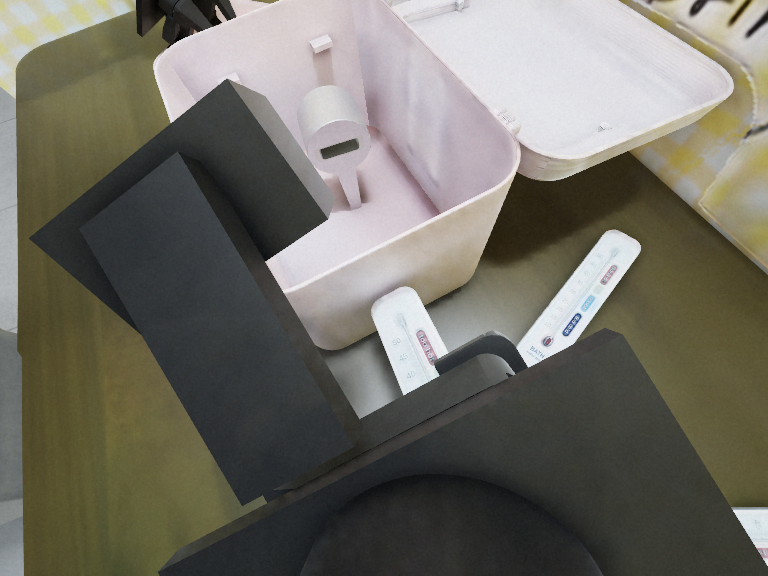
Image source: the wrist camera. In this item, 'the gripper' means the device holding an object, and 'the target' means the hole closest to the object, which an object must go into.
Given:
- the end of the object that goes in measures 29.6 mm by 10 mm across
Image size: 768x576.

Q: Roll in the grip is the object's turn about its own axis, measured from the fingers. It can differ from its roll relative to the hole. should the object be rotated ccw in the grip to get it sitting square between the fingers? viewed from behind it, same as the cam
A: yes

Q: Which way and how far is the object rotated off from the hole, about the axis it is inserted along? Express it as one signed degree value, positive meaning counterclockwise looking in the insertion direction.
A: +11°

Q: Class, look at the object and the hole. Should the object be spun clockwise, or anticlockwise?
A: clockwise

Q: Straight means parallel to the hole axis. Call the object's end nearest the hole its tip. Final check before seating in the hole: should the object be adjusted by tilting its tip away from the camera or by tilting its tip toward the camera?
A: It should be adjusted by tilting its tip 13° toward the camera.

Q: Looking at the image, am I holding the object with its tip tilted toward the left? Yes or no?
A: Yes

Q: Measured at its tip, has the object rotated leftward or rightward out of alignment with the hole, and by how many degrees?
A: Leftward, 5°

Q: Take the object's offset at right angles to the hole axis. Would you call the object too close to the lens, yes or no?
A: No

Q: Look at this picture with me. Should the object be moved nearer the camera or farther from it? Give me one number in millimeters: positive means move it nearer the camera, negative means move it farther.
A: +2 mm
